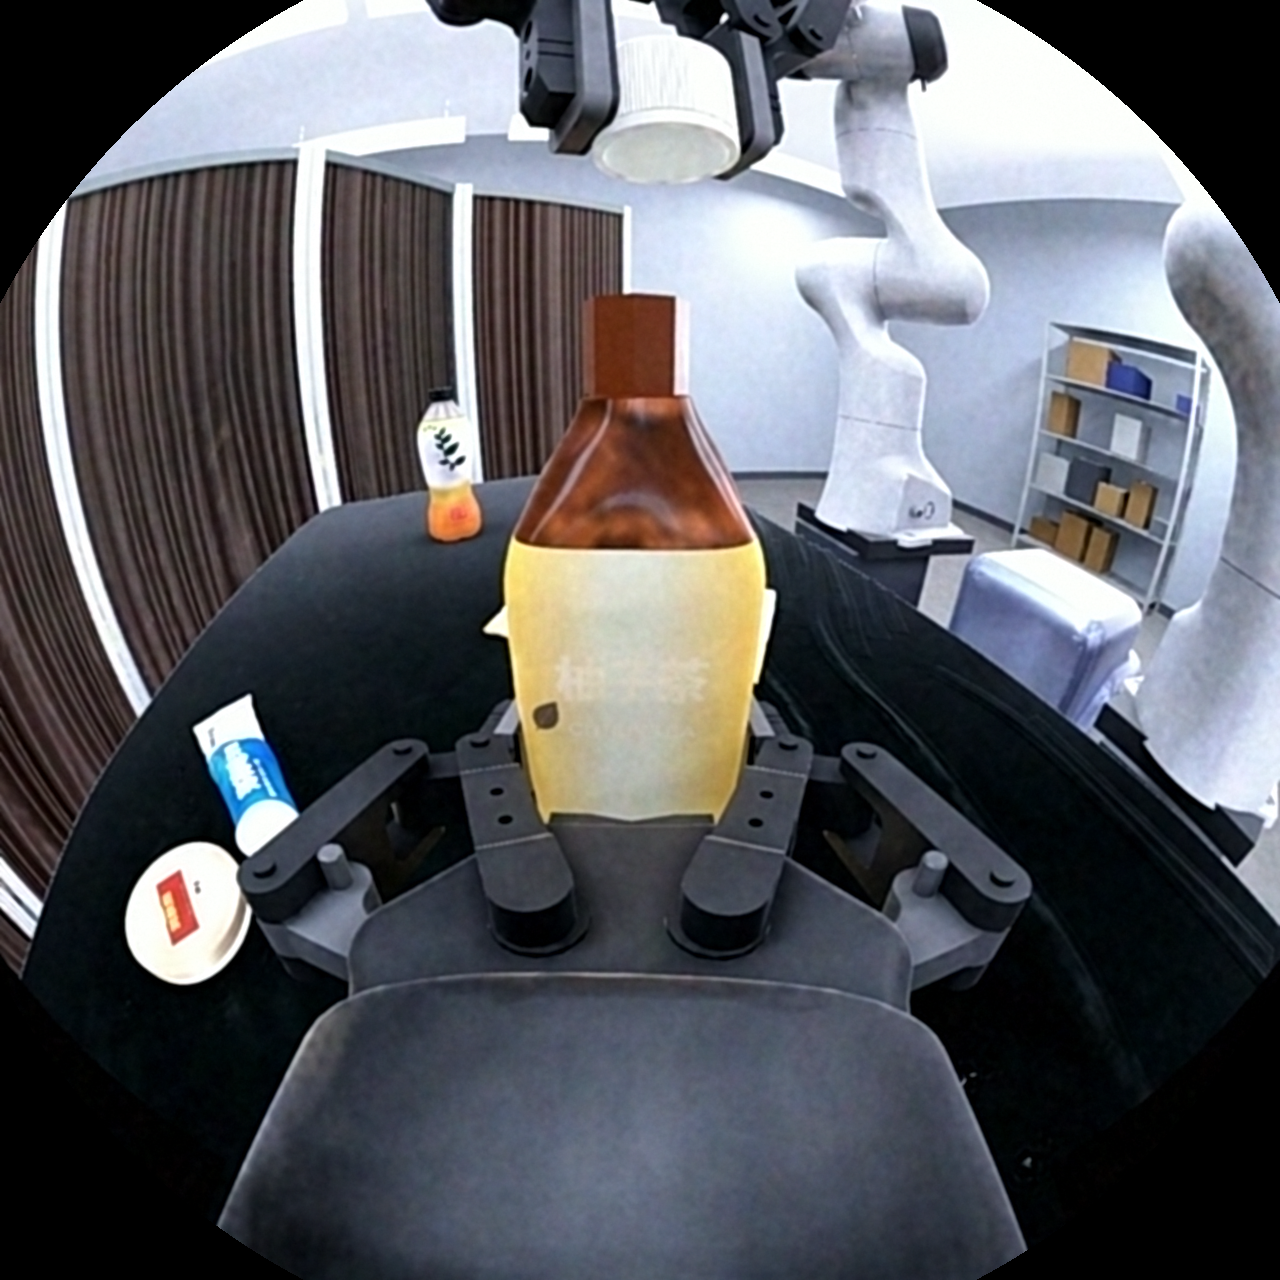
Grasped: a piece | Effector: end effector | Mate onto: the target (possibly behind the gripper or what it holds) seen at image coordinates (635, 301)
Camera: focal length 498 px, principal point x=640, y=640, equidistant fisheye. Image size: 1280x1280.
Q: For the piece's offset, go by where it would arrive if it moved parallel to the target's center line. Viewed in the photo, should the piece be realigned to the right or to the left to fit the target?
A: Left
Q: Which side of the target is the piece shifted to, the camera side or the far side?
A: The camera side, 12.3 mm.
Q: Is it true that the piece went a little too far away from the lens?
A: No
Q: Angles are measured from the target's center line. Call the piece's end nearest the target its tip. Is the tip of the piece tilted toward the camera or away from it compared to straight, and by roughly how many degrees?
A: Toward the camera, 4°
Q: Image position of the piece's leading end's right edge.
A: x=739, y=158
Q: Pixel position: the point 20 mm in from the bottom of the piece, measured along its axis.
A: x=661, y=87
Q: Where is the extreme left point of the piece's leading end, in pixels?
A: x=592, y=159
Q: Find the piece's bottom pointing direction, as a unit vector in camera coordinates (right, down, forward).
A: [0.04, 0.90, 0.44]
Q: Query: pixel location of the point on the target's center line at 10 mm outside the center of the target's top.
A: x=635, y=259
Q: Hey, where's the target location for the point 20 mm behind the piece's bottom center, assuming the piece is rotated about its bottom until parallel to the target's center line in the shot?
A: x=665, y=84
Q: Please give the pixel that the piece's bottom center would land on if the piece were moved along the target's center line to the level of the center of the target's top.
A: x=666, y=292
